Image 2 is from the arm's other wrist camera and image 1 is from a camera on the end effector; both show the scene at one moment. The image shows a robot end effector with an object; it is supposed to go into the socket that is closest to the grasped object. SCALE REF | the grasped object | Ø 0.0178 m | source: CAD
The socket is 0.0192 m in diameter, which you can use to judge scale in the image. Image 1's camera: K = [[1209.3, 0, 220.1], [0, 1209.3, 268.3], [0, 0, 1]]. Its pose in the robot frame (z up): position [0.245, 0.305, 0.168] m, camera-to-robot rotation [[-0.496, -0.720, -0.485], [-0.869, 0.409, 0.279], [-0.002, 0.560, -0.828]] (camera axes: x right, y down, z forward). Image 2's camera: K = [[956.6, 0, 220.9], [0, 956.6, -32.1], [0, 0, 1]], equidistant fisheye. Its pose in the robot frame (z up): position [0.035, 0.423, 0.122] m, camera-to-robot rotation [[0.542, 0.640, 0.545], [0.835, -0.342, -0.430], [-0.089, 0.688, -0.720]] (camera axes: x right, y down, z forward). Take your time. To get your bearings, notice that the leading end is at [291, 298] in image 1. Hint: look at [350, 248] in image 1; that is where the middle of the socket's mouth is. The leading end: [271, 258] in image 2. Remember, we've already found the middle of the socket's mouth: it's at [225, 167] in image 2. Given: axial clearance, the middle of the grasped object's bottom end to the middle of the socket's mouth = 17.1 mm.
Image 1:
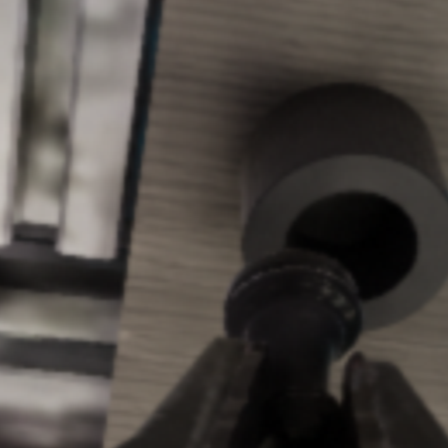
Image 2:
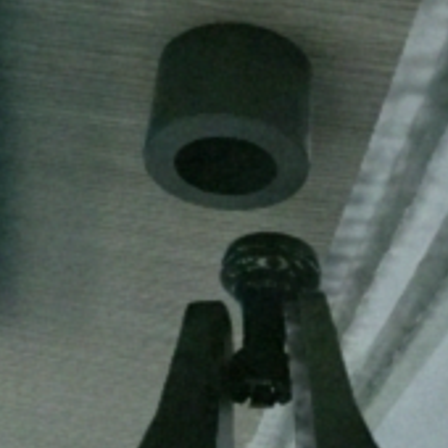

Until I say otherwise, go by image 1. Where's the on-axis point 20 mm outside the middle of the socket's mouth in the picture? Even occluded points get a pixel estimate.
[364, 333]
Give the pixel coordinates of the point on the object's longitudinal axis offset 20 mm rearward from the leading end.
[300, 411]
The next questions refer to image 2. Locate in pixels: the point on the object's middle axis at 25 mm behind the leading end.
[260, 382]
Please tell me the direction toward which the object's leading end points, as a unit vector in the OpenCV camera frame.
[0.11, -0.61, 0.79]
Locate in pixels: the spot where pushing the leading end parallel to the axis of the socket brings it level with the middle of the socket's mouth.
[277, 179]
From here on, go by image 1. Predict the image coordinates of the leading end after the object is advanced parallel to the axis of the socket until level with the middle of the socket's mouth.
[285, 228]
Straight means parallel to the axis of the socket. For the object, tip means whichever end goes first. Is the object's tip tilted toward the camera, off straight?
Yes.
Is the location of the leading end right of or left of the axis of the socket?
left
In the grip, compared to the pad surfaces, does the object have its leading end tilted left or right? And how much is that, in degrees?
left, 6 deg
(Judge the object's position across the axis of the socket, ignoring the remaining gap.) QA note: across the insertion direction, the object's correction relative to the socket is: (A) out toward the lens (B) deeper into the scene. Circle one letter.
B
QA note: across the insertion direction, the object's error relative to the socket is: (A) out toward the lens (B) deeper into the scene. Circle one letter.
A
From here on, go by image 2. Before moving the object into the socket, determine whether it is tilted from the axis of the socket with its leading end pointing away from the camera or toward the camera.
away
